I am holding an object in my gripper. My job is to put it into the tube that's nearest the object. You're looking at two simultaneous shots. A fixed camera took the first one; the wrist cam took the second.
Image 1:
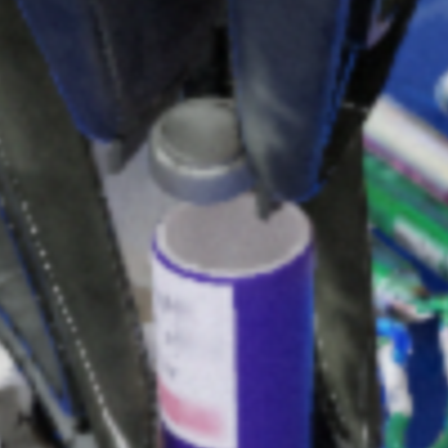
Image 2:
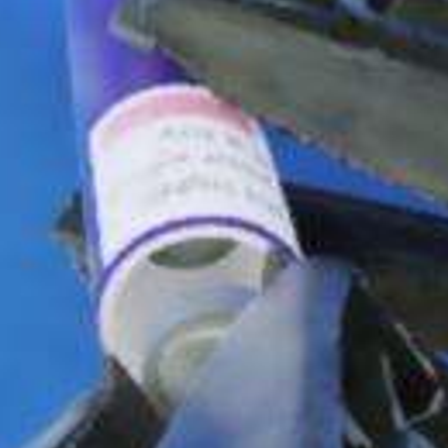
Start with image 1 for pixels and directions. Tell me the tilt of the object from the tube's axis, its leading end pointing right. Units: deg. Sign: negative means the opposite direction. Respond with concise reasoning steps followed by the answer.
Leading end at [206, 165]
10 mm back along its center line: [204, 63]
If it were straight, that would be at [200, 43]
The difference has a component of 2.9 px right
At about 14.09 px/mm, that's 2.9 / 14.09 = 0.2 mm
Its rear end leans asin(0.2 / 10) = 1° that way, so its leading end points left
So: -1
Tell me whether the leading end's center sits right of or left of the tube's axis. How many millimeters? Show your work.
Leading end at [206, 165], tube at [232, 233]
Gap along the axis ≈ 6.5 mm
Pushed straight in, it lands at [210, 237]
Its miss has a component of 22.6 px left
Scale that way ≈ 12.79 px/mm
Offset = 22.6 / 12.79 = 1.8 mm
So: left, 1.8 mm
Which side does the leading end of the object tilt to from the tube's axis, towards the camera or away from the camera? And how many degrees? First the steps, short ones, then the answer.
If it were straight, the object would be seen about 59° from end-on
It's seen about 45° from end-on
Its rear end leans 59 - 45 = 14° towards the camera, so its leading end points away from the camera
So: away, 14°
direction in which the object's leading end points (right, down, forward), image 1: [0.09, 0.54, 0.84]
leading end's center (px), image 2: [226, 352]
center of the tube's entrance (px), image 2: [203, 314]
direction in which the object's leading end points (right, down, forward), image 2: [0.11, -0.46, 0.88]
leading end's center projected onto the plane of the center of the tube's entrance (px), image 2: [211, 288]
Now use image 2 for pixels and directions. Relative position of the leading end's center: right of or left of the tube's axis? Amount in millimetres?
right, 0.8 mm
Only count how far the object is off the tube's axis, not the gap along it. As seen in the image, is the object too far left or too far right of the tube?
Too far right
